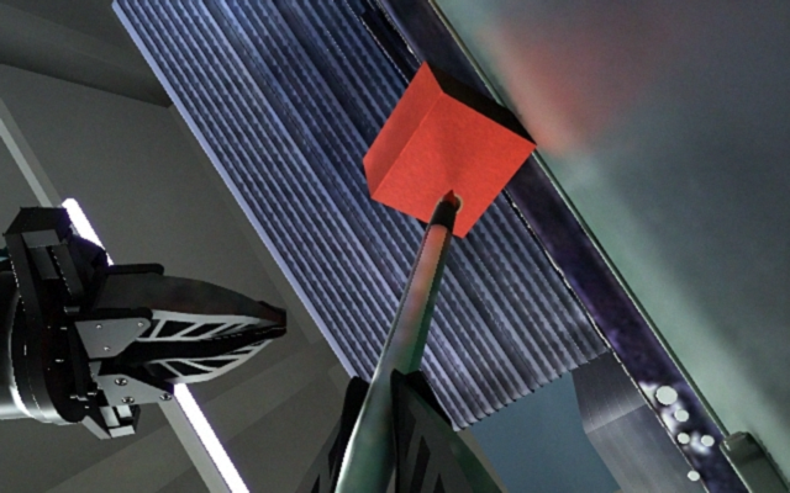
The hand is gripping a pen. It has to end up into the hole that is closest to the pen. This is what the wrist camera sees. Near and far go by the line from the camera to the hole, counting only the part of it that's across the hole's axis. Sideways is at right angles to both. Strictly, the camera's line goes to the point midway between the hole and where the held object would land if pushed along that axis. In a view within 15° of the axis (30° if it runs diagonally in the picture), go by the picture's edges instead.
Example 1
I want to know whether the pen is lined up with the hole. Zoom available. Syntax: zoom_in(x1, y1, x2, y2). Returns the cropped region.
zoom_in(370, 120, 500, 250)
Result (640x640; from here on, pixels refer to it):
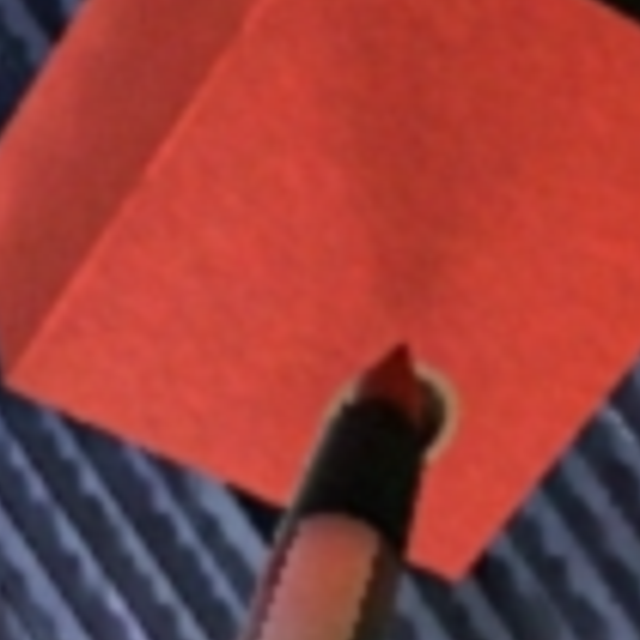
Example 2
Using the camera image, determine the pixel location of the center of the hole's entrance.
(391, 420)
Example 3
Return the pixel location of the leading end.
(402, 346)
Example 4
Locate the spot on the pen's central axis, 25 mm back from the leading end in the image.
(374, 440)
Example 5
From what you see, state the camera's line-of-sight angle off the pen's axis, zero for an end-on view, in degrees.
20 deg
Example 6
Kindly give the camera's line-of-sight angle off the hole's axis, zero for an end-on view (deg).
37 deg
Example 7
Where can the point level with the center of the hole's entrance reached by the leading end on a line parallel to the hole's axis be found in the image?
(400, 340)
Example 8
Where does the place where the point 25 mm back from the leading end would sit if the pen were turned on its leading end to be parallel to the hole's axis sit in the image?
(467, 493)
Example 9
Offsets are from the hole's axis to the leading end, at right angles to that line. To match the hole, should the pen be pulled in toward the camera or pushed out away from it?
Pushed out
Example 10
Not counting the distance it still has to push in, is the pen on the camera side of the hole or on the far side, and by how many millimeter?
On the camera side, 8.5 mm.
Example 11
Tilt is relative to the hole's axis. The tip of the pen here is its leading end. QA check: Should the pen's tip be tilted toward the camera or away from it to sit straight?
The tip should be tilted 19° toward the camera.
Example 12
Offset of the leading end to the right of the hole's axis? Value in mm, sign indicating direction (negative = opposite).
3.8
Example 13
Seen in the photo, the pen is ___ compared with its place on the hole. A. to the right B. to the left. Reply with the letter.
A
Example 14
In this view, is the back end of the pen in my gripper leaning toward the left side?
Yes
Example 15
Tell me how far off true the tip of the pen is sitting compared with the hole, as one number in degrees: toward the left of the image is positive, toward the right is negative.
-13°
